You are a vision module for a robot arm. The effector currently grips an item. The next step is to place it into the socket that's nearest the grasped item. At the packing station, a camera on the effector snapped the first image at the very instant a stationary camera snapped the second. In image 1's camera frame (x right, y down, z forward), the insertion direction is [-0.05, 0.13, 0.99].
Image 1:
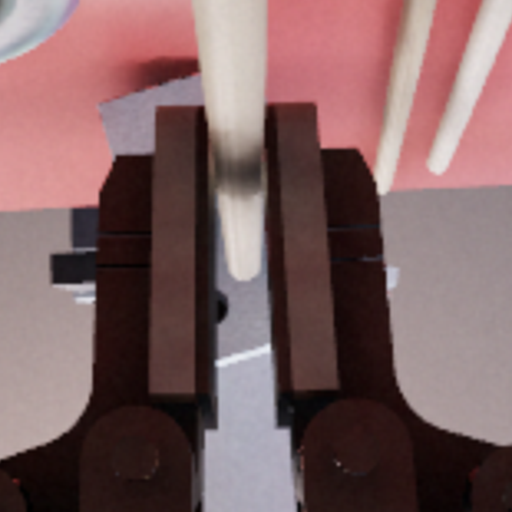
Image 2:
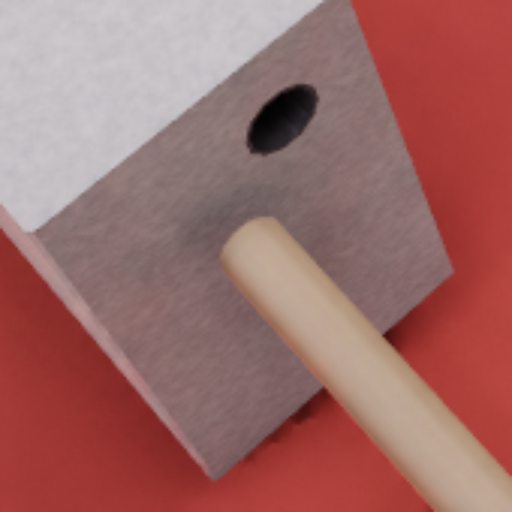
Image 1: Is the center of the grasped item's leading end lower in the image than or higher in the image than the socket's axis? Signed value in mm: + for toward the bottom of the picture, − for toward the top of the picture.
-8.4
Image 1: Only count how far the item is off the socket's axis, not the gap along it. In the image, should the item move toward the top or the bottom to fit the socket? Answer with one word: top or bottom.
bottom
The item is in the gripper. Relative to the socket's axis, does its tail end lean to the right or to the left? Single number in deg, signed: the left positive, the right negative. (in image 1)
1
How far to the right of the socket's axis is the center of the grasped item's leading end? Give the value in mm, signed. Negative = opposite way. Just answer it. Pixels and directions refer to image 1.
7.2
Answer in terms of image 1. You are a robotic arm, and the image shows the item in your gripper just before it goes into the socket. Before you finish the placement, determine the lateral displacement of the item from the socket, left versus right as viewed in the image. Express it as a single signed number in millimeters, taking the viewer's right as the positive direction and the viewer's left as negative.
+7.2 mm
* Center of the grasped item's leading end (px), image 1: [244, 264]
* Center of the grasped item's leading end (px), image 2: [245, 241]
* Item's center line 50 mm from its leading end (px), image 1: [240, 209]
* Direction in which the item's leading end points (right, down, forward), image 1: [-0.04, 0.19, 0.98]
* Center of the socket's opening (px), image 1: [209, 306]
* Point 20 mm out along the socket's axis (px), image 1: [205, 298]
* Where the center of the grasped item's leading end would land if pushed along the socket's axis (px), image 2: [220, 213]
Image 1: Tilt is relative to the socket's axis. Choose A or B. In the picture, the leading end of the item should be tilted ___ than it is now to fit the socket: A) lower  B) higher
B
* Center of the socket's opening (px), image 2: [282, 119]
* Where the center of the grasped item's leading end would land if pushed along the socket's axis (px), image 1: [244, 266]
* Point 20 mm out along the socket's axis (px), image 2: [418, 256]
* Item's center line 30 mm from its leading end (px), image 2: [453, 472]
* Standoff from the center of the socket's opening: 4.1 mm
